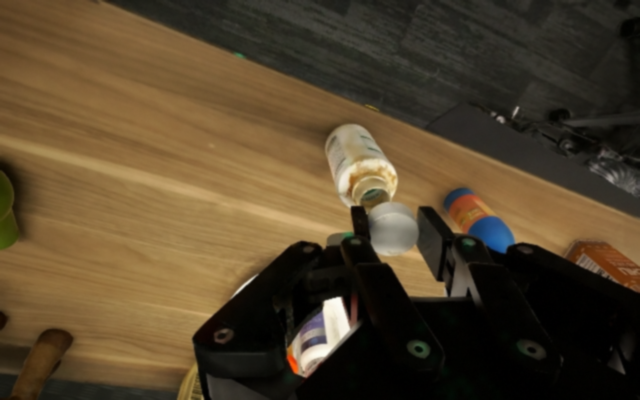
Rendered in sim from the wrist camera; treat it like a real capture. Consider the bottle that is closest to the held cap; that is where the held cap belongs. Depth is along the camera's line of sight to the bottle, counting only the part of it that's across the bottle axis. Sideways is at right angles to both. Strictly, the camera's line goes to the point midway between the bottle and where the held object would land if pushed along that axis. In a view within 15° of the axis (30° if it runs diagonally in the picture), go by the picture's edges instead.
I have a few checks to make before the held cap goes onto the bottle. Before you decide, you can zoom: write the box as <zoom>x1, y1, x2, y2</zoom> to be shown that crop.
<zoom>310, 130, 450, 270</zoom>
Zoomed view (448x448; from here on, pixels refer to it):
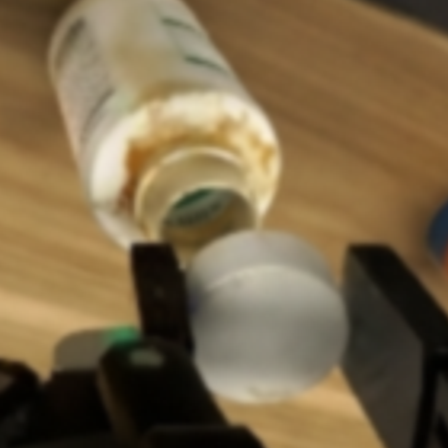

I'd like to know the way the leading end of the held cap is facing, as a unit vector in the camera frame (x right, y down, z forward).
[0.01, -0.49, 0.87]

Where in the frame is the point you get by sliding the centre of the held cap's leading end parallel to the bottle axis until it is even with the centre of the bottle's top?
[204, 199]

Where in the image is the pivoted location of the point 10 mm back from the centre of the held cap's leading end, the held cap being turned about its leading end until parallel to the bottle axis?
[270, 336]

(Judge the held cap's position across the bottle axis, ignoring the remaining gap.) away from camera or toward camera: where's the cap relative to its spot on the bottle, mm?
toward camera, 7 mm

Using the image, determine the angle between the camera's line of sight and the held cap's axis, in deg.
35.3°

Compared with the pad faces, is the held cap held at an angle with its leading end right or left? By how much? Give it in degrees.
left, 0.9°

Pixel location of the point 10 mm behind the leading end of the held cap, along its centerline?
[264, 334]

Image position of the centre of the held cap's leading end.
[252, 299]

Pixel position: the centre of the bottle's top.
[208, 229]
